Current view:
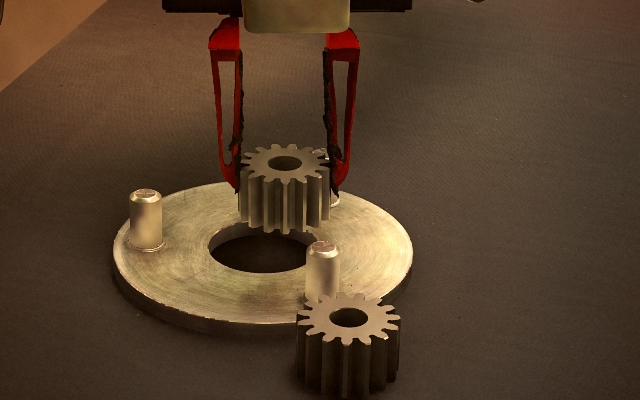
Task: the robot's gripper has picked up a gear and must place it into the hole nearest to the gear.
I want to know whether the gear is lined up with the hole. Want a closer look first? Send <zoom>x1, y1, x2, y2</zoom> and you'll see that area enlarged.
<zoom>150, 120, 410, 380</zoom>
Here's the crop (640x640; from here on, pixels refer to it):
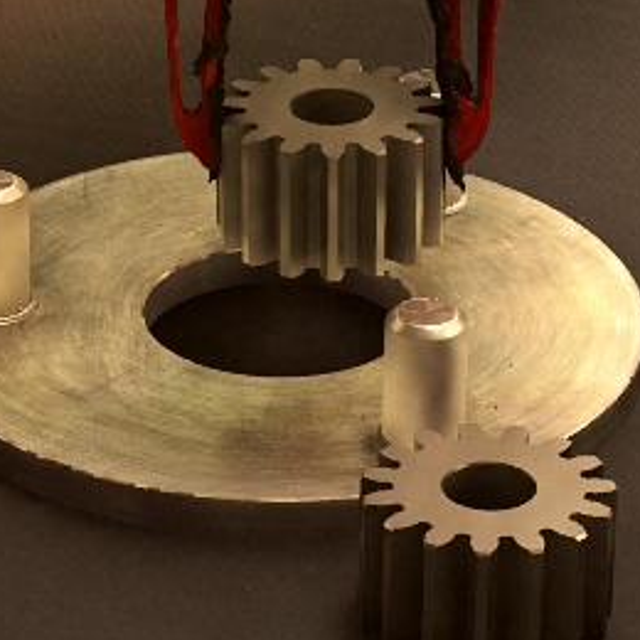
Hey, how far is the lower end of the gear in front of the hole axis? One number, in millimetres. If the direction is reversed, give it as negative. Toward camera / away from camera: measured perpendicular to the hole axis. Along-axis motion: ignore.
-4
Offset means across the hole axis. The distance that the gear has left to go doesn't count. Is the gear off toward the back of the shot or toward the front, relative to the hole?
Toward the back
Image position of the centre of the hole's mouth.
(279, 309)
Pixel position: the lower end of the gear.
(330, 228)
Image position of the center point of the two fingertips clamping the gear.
(331, 164)
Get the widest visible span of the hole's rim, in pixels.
272
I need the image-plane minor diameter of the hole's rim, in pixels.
129
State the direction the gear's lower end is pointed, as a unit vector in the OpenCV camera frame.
[-0.01, 0.89, 0.45]
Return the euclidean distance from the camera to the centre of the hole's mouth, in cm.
78.1 cm
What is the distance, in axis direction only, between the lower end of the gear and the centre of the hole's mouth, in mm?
15
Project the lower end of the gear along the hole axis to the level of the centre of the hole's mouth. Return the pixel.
(329, 300)
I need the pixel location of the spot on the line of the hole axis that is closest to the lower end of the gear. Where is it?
(280, 237)
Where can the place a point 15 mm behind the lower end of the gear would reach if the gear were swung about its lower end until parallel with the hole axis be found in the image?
(332, 156)
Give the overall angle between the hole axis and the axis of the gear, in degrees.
0.7
